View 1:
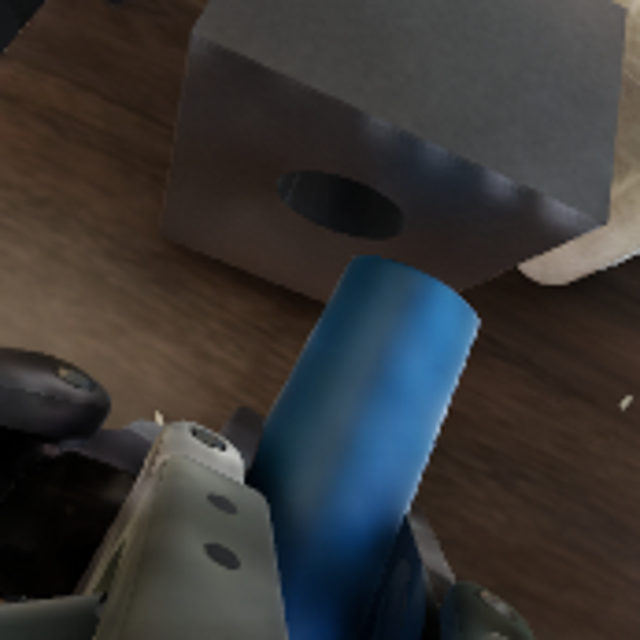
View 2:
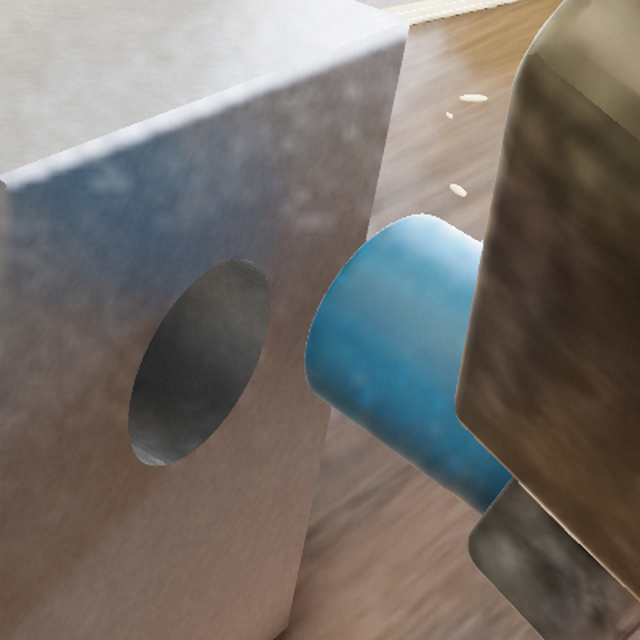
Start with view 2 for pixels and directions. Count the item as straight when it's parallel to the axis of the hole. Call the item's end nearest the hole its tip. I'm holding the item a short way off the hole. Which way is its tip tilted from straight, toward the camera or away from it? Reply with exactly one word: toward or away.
away

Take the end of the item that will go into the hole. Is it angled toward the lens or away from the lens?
Away from the lens

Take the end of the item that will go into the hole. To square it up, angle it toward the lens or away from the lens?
Toward the lens

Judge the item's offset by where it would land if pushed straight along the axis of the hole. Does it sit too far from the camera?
Yes.

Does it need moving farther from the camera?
No.

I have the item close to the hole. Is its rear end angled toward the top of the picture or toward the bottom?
Bottom

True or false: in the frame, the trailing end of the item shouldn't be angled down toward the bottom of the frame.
True

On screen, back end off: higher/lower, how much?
Lower, 8°

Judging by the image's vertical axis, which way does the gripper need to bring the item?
Down
